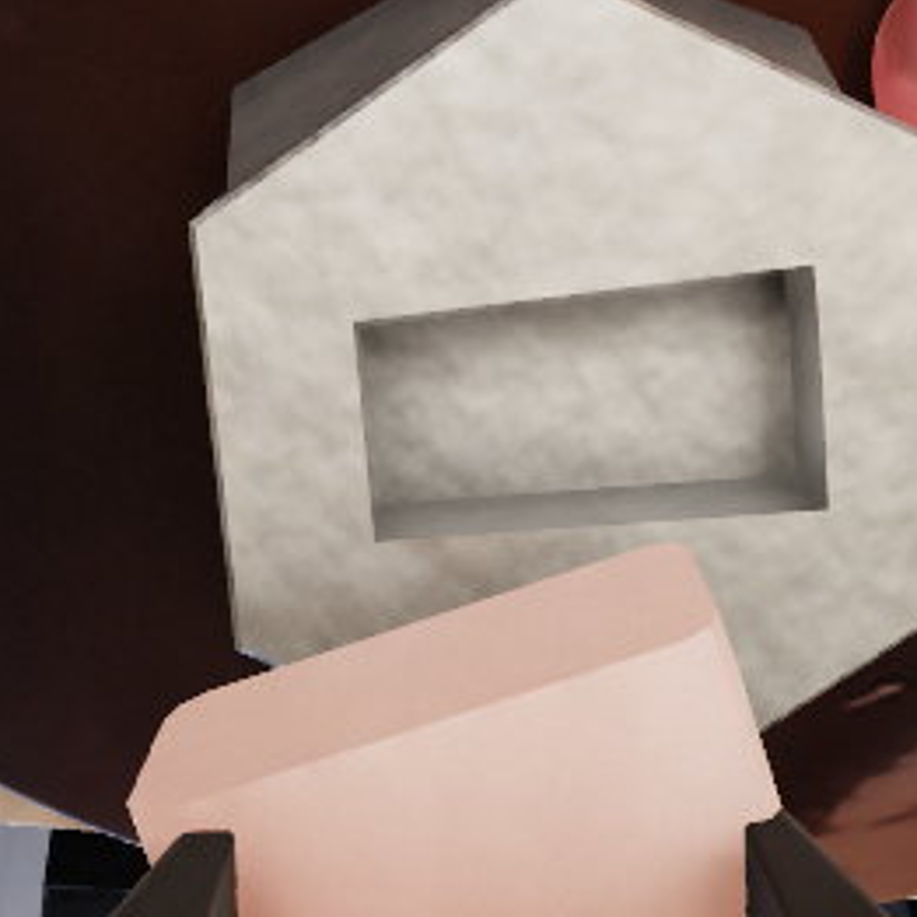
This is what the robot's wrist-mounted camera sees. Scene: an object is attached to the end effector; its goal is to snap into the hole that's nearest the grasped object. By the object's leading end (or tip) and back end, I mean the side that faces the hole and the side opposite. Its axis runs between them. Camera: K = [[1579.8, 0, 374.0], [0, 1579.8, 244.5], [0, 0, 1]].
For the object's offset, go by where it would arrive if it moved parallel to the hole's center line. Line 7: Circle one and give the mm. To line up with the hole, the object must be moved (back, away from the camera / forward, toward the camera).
Forward, toward the camera, 16 mm

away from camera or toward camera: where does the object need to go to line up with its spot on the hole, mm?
toward camera, 16 mm

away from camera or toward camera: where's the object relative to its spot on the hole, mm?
away from camera, 16 mm

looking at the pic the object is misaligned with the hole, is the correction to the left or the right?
to the right

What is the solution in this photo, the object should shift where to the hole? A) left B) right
B

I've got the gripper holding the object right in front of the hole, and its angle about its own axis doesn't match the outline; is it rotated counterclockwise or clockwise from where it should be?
It's rotated 13° counterclockwise from where it should be.

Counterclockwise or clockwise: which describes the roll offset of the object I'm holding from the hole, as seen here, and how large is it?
Counterclockwise, 13°.

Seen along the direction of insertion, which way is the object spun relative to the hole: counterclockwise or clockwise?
It's spun counterclockwise.
